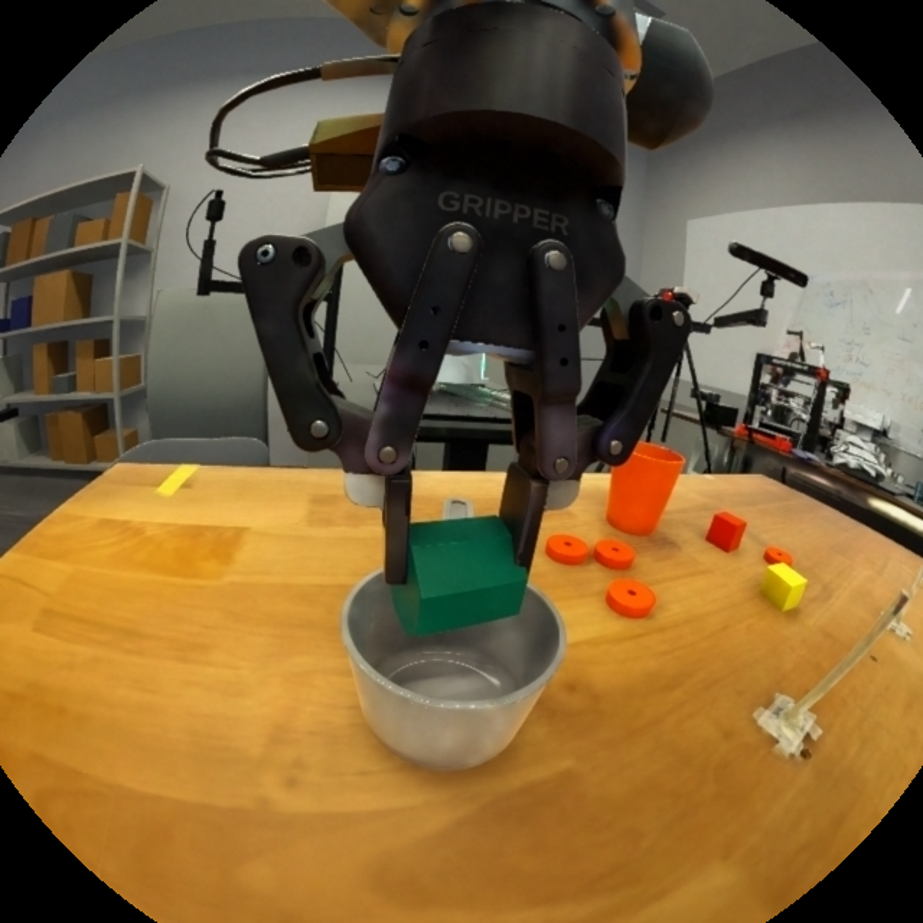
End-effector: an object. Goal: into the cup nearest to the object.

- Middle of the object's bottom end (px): [447, 614]
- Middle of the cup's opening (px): [455, 616]
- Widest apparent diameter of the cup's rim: 213 px
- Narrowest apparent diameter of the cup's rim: 138 px
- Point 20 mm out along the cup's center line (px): [461, 574]
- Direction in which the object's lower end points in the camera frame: [-0.12, 0.95, 0.31]
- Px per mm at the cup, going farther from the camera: 1.7
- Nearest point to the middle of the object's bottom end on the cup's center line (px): [455, 614]
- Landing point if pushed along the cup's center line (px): [446, 616]

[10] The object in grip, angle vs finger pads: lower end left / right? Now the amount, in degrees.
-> Left, 0.1°

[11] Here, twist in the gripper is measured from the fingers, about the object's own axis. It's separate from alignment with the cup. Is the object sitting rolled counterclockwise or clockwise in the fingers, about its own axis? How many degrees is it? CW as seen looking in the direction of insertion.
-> Counterclockwise, 12.5°

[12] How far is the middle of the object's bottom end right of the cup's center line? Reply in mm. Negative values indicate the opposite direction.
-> -3.3

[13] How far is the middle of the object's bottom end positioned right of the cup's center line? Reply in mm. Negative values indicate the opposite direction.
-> -3.3

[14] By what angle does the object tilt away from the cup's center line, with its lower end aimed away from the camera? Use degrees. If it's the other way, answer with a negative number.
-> 0.5

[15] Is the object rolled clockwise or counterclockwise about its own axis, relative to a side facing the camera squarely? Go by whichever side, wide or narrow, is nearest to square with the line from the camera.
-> Counterclockwise
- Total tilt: 0.5°
